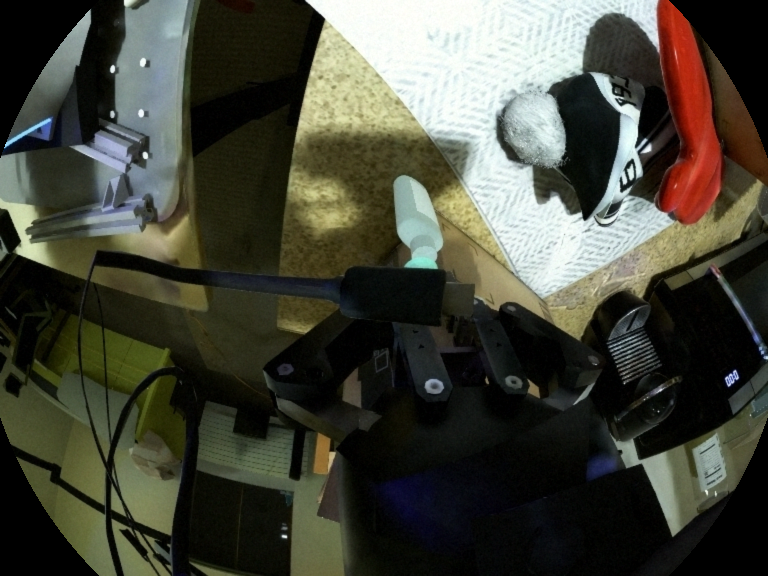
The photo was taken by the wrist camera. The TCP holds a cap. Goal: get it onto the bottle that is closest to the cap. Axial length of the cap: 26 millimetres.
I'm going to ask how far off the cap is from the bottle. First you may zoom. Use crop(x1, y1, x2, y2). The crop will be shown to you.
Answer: crop(370, 220, 470, 320)
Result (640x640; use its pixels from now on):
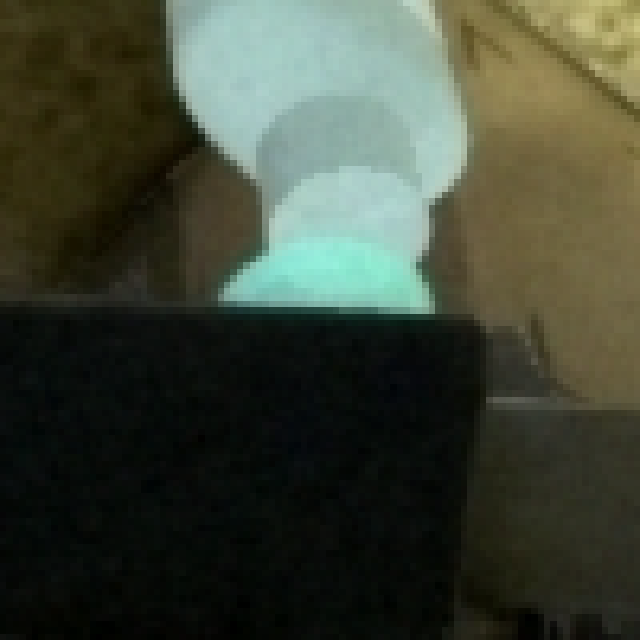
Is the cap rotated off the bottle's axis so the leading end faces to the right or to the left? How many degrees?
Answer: 0.0 degrees
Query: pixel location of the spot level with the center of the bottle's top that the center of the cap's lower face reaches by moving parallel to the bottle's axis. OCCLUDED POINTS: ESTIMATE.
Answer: (309, 239)
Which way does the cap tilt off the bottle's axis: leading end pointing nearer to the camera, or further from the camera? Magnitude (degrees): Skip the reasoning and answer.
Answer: Nearer, 0.6 degrees
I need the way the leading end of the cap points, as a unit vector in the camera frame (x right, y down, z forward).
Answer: [-0.02, -0.73, 0.68]
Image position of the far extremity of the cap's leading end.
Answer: (336, 397)
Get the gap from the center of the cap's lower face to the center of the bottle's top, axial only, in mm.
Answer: 12.7 mm
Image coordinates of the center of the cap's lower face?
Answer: (322, 321)
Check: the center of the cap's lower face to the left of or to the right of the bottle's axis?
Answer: Left
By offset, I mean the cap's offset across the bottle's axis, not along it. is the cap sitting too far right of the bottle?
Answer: no
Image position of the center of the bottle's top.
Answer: (349, 233)
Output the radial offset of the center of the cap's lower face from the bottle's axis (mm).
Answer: 4.3 mm
